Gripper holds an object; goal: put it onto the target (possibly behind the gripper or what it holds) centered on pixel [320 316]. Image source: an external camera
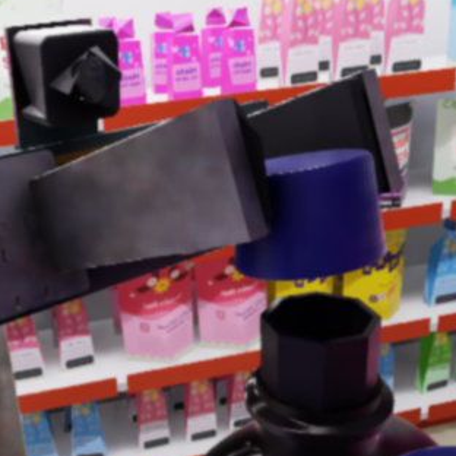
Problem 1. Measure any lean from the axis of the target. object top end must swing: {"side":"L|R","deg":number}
{"side":"R","deg":8}
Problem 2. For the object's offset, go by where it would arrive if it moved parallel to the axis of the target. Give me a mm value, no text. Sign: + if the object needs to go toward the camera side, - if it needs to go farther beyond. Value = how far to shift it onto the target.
2
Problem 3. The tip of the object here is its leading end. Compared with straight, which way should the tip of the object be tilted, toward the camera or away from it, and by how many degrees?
Away from the camera, 7°
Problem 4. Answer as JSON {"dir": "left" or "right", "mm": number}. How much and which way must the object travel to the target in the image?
{"dir": "right", "mm": 2}
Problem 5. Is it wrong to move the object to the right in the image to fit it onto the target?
No
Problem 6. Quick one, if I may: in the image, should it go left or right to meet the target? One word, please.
right
